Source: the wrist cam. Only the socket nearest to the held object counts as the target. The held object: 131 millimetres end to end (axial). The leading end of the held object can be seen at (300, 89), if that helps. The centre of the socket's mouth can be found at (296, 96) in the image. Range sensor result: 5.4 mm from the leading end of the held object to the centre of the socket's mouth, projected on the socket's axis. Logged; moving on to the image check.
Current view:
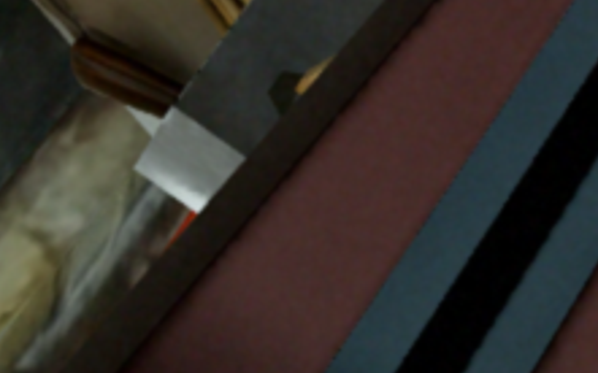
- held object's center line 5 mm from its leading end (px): (307, 85)
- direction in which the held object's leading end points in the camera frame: [-0.27, 0.13, 0.95]
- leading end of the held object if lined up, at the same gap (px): (304, 88)
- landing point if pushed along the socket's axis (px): (291, 97)
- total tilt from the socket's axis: 8°
